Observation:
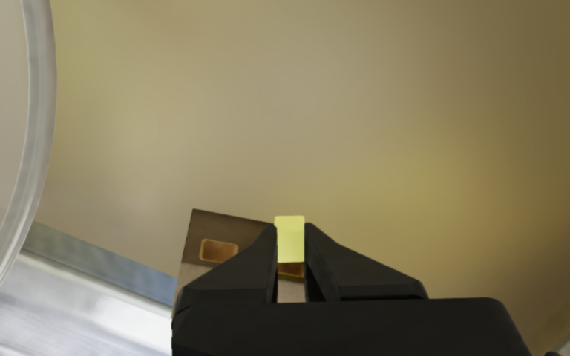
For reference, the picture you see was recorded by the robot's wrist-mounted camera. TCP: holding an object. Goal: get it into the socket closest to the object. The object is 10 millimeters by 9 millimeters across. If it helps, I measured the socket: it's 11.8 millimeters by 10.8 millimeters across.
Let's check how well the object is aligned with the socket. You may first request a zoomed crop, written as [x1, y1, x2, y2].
[220, 210, 350, 340]
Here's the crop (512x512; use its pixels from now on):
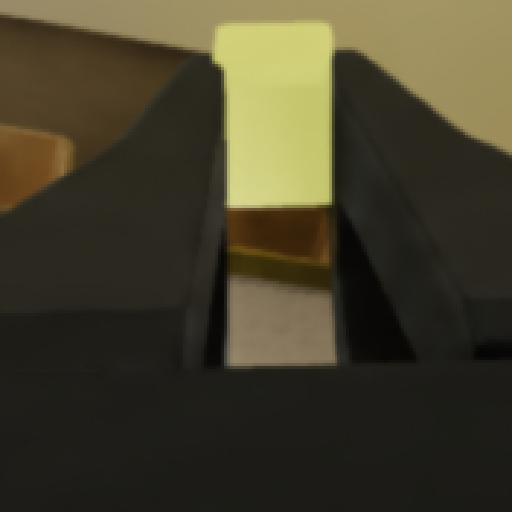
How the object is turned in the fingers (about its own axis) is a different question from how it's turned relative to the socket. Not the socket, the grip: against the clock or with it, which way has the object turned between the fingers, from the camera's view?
with
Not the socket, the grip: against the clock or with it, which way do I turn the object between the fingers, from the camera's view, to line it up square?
against
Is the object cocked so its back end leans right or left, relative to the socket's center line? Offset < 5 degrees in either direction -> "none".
Left
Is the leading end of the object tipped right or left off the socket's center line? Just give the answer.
Right
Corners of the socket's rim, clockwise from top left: (215, 168), (339, 190), (345, 266), (215, 243)
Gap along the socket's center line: 7.0 mm
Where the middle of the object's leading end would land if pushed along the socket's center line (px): (260, 243)
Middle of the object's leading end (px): (279, 181)
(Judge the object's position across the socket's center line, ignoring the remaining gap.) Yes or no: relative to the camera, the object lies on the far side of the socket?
No
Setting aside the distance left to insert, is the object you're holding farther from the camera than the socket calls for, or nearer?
Nearer
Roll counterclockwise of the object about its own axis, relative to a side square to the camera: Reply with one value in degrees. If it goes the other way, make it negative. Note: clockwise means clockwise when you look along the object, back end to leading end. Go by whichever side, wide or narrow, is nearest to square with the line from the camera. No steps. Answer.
-3
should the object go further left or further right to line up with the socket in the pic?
further right
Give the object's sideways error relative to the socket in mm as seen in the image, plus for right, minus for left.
-0.9 mm
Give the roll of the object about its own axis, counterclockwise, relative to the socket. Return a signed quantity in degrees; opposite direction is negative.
-3
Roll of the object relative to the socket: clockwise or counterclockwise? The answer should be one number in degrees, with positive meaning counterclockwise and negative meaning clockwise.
-3
